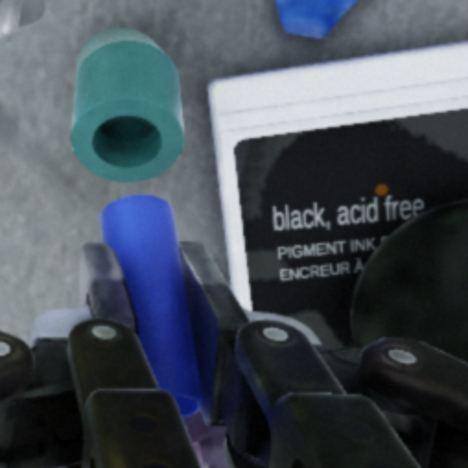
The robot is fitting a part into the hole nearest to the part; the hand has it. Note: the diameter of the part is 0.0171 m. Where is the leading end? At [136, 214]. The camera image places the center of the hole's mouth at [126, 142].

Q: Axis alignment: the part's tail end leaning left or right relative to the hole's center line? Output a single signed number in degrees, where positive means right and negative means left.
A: +6.6
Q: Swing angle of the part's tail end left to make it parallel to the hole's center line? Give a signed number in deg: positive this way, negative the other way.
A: +6.6
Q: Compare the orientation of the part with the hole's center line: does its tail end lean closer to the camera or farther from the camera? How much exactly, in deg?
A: farther, 11.5 degrees
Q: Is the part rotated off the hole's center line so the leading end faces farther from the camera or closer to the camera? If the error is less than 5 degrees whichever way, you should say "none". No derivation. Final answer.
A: closer
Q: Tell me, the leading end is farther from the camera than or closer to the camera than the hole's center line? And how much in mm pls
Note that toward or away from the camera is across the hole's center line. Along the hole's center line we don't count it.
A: closer, 1.9 mm
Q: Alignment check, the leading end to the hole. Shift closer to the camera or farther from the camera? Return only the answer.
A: farther
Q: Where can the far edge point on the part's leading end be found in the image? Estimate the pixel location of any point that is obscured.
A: [135, 233]
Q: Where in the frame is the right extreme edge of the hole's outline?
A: [161, 142]
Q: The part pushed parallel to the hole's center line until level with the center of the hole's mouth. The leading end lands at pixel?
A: [135, 137]
